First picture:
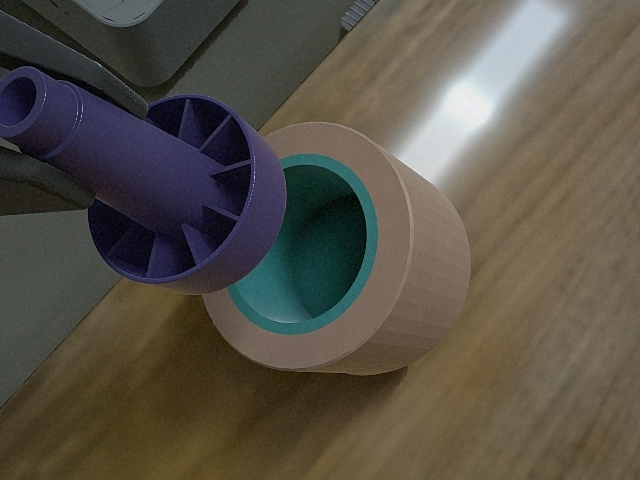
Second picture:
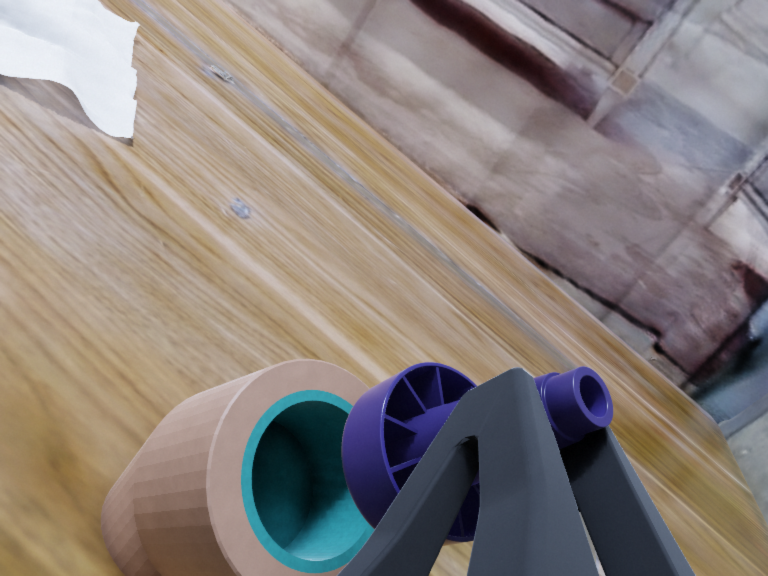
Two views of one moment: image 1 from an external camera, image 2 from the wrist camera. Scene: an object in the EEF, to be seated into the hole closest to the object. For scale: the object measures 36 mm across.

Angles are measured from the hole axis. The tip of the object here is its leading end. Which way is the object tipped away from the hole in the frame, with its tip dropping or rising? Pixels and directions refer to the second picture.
dropping
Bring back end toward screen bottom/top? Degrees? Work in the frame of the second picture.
Toward screen bottom, 7.4°
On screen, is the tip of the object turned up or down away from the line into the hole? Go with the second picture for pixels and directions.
down
